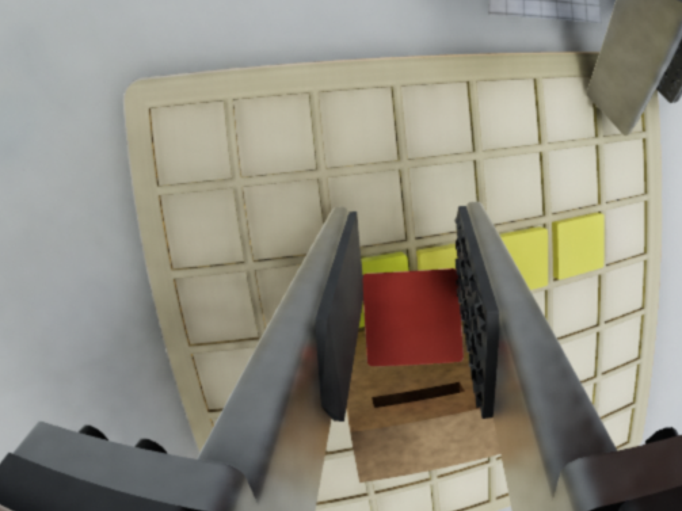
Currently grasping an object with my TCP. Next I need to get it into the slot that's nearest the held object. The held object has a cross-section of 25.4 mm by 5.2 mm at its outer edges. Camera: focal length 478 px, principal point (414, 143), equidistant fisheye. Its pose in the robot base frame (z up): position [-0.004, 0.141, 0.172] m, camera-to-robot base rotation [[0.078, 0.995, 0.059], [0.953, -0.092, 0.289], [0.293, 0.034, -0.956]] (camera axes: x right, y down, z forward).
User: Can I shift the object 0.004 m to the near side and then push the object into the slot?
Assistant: No. That move goes the wrong way. Swing the object's back end 18° to the near side, pivoting on its leading end. Twist it 13° counterclockwise, as seen from its back end. Shift the object 0.004 m to the far side. Then slide it straight in.

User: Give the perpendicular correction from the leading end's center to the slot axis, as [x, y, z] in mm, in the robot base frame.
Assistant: [0.0, 0.8, -3.6]

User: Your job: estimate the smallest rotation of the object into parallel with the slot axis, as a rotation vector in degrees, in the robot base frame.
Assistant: [0, 17, 6]

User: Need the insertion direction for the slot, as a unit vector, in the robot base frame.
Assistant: [1.00, 0.00, 0.00]

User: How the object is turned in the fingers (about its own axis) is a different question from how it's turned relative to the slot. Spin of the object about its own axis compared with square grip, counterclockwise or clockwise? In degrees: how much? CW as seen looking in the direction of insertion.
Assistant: Clockwise, 2°

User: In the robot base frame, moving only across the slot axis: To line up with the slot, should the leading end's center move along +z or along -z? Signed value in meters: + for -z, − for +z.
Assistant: 0.004

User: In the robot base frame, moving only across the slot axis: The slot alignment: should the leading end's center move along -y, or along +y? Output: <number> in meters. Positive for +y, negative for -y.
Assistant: 0.001

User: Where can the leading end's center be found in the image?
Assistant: (415, 363)

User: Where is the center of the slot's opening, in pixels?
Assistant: (418, 395)

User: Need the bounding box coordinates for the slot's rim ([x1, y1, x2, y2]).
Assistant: [371, 381, 465, 408]

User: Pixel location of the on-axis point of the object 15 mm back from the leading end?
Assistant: (412, 309)

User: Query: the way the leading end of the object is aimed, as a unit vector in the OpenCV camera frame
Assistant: [0.06, 0.96, -0.26]

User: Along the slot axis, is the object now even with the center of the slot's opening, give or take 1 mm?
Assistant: No

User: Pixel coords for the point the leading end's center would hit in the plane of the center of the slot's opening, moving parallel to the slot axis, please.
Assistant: (419, 402)
